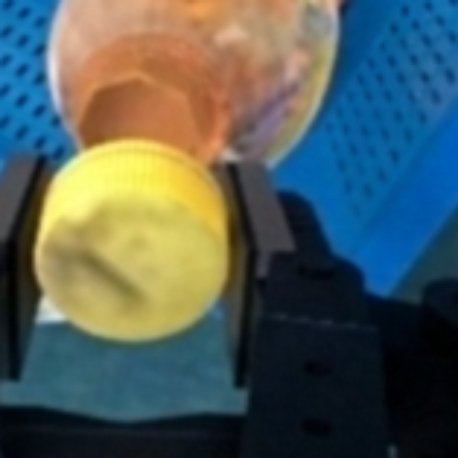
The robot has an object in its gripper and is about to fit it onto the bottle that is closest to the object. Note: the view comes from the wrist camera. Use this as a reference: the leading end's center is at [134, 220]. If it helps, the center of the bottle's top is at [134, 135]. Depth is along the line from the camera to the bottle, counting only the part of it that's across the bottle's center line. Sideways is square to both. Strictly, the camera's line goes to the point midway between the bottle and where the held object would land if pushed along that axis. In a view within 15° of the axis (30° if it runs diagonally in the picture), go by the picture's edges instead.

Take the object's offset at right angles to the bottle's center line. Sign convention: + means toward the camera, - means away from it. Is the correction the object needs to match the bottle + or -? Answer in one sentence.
The correction is +.
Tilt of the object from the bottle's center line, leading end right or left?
left
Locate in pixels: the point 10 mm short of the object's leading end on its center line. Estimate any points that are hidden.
[133, 255]
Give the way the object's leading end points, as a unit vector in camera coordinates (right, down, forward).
[0.00, -0.52, 0.85]
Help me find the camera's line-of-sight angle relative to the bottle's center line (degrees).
25
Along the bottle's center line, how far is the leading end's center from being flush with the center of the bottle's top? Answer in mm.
21.5 mm
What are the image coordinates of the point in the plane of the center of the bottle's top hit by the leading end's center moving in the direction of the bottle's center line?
[161, 170]
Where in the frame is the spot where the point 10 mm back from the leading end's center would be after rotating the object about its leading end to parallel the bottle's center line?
[120, 248]
